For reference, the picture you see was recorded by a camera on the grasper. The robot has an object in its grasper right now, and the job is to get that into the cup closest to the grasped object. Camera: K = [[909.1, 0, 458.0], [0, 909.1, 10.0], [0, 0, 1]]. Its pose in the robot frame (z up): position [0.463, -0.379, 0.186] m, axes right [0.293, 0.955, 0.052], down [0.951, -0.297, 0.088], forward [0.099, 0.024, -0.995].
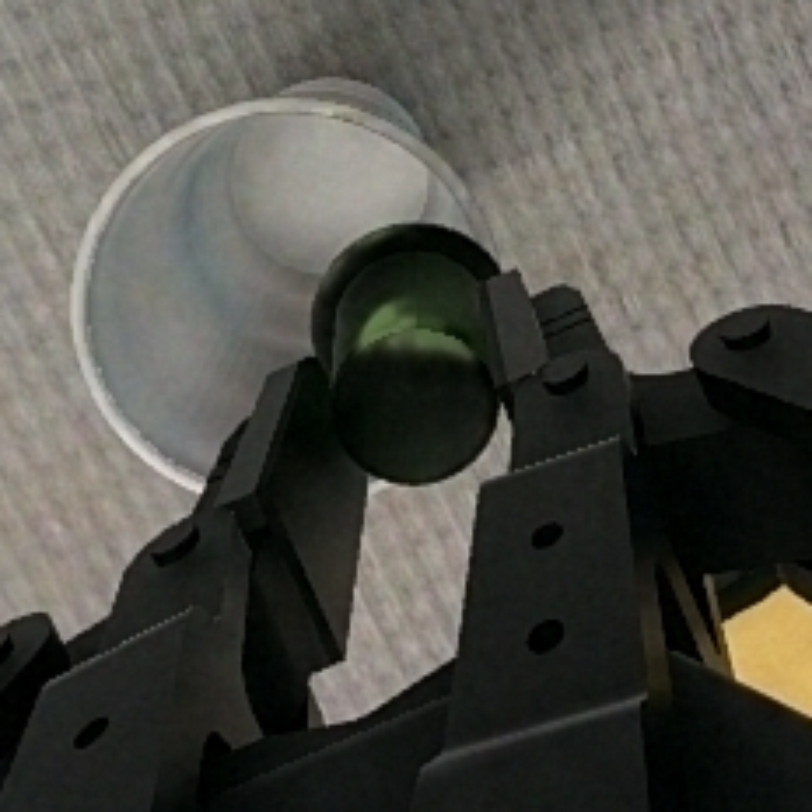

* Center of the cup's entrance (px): (289, 311)
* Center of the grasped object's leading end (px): (413, 320)
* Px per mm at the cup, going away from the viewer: 5.7
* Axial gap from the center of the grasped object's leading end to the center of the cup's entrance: 3.9 mm
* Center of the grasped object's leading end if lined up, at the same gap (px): (286, 320)
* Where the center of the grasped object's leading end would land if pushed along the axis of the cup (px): (413, 310)
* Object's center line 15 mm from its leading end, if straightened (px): (414, 362)

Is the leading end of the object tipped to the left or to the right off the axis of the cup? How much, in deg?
0°

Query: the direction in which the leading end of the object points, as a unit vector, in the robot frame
[-0.01, 0.00, -1.00]

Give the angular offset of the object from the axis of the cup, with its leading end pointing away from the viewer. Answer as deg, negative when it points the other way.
0

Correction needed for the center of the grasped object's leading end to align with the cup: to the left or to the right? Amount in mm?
21.1 mm left

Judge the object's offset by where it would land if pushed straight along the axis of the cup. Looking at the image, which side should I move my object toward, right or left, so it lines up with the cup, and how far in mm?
Left, 21.1 mm

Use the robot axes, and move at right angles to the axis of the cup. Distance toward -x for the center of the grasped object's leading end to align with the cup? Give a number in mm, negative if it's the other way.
6.7

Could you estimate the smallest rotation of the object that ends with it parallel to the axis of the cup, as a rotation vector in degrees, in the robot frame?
[0, 0, 0]
